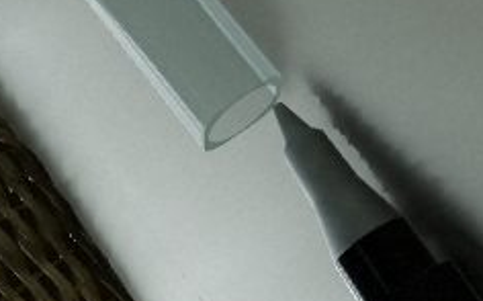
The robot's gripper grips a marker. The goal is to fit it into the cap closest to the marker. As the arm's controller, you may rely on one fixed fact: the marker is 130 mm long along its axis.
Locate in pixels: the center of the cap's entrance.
[242, 113]

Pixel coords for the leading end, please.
[275, 102]

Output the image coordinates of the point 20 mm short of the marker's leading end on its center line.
[384, 262]

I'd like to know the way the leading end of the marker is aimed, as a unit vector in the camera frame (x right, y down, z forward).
[-0.54, -0.80, 0.27]

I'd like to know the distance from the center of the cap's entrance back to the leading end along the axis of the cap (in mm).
1.9 mm

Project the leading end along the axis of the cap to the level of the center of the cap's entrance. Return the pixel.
[264, 89]

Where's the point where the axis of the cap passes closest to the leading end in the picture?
[253, 127]

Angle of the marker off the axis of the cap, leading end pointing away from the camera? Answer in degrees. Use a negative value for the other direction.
+2

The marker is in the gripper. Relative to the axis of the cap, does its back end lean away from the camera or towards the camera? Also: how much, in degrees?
Towards, 2°

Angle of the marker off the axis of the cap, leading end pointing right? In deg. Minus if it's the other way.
+5

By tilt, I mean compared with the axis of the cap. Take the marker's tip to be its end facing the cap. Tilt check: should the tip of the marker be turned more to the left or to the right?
left

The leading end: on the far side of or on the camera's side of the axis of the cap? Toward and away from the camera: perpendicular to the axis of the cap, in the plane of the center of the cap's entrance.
Camera's side

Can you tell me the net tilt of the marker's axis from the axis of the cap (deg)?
5°
